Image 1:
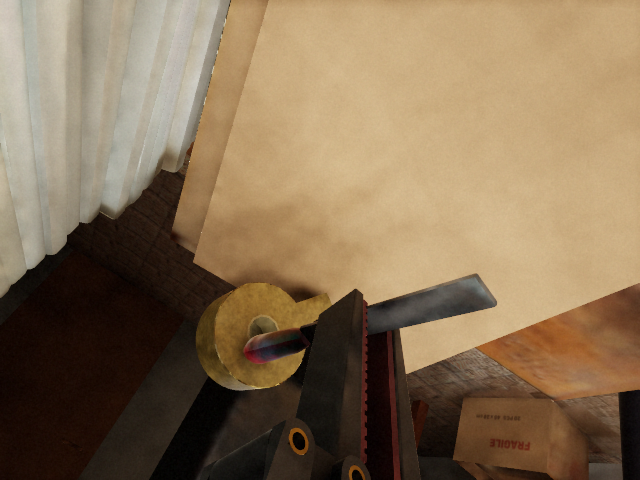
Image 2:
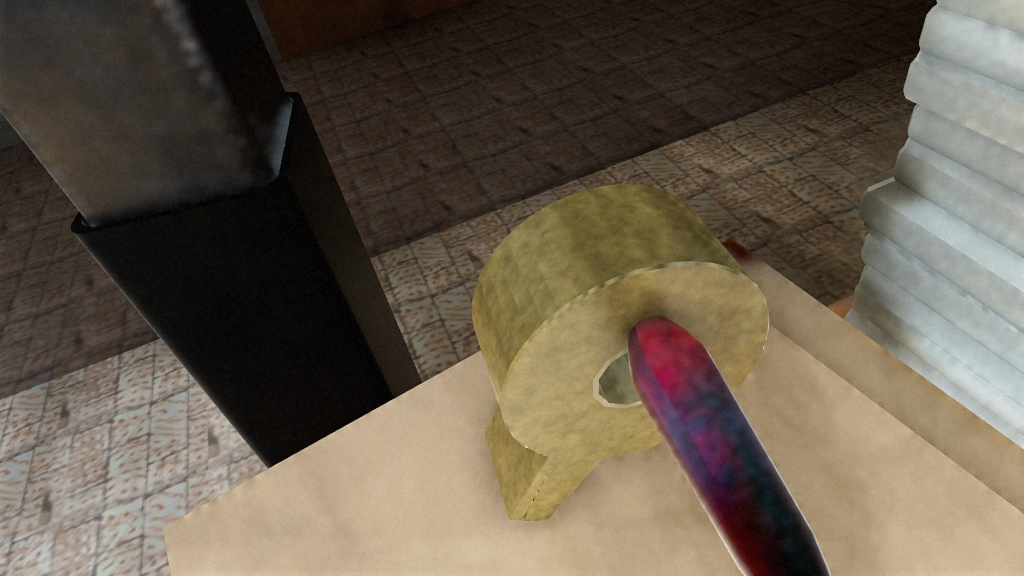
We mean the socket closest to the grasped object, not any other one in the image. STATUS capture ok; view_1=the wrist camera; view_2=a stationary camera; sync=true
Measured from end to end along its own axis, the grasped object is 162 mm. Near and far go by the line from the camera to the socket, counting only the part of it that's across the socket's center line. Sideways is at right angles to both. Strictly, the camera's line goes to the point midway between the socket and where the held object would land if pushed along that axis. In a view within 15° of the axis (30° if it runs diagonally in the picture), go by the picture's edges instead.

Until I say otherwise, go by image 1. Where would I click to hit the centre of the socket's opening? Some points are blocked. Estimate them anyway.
(263, 332)

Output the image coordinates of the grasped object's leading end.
(250, 351)

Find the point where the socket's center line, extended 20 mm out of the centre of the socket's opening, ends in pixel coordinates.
(279, 327)

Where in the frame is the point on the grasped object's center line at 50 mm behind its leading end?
(295, 339)

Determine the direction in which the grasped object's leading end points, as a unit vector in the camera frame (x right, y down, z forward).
[-0.59, 0.32, 0.74]

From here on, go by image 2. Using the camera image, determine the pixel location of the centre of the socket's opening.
(639, 375)

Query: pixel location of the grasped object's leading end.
(649, 332)

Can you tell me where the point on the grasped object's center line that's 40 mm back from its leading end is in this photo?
(745, 497)

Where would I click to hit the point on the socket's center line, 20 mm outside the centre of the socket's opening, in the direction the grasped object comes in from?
(677, 446)

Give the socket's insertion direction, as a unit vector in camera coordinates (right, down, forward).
[-0.26, -0.64, 0.72]

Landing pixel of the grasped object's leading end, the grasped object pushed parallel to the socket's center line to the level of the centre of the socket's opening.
(647, 328)

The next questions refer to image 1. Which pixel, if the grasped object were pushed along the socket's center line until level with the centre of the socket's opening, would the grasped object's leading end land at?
(249, 352)

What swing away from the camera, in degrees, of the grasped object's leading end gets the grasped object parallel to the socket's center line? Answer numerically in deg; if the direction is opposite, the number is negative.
1

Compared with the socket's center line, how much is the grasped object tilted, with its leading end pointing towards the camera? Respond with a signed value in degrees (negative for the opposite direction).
1

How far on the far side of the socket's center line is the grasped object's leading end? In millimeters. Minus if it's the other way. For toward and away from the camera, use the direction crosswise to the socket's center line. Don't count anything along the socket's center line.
-12.6
